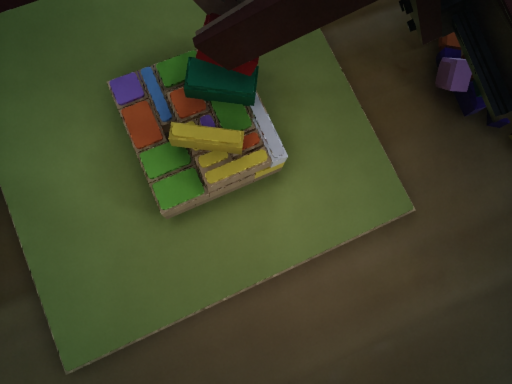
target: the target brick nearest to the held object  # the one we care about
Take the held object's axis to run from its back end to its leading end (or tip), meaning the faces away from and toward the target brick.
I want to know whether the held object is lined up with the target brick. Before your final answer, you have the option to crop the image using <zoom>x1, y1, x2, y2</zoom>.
<zoom>160, 0, 310, 150</zoom>
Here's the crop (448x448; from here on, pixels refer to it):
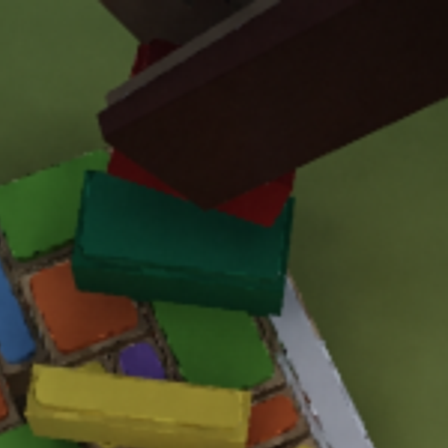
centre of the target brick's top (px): (184, 224)
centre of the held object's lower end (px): (199, 155)
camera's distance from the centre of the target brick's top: 17.9 cm
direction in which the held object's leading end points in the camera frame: [-0.32, 0.28, 0.91]
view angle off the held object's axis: 39 deg
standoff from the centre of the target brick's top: 9.8 mm
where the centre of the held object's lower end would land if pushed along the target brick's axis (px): (200, 191)
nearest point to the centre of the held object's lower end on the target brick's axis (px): (182, 189)
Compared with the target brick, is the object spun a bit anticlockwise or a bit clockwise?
clockwise
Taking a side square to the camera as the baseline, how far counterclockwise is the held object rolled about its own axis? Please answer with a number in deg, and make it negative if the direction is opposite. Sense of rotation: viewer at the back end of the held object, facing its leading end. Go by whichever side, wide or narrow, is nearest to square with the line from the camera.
8
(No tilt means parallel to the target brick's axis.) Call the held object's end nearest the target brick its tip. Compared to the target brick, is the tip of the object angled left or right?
Left.
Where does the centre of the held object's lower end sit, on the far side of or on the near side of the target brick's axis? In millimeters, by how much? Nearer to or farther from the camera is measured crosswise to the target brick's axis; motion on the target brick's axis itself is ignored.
5.2 mm to the far side
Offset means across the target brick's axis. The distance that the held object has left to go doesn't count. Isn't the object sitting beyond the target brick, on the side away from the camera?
Yes
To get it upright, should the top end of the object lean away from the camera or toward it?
toward
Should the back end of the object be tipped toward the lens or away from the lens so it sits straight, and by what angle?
Toward the lens, 5°
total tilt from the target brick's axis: 15 deg
